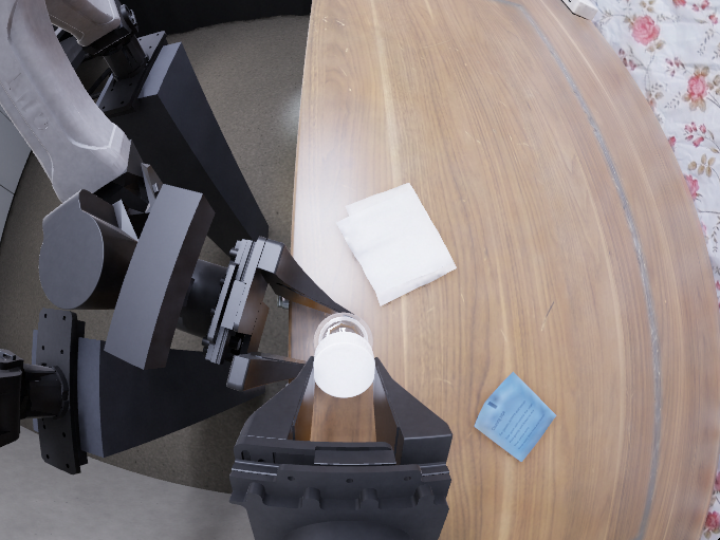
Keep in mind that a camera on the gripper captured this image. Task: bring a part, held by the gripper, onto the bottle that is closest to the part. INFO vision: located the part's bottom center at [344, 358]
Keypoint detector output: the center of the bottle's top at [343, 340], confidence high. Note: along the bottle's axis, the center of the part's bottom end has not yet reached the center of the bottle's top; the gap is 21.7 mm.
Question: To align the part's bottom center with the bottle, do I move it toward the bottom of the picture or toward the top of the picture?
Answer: up
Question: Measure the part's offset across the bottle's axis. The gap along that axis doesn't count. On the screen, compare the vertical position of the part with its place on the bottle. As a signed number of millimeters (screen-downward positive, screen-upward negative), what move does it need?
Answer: -12.9 mm
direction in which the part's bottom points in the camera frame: [-0.01, -0.11, 0.99]
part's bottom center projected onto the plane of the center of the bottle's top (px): [343, 358]
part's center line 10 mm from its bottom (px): [344, 365]
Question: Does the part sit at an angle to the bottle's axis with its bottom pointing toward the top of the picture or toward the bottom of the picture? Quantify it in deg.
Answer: up, 24 deg
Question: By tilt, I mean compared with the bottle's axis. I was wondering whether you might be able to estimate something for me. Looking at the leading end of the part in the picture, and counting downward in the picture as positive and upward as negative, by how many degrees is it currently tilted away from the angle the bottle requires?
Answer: -24°
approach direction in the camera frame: [-0.02, 0.31, 0.95]
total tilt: 24 deg
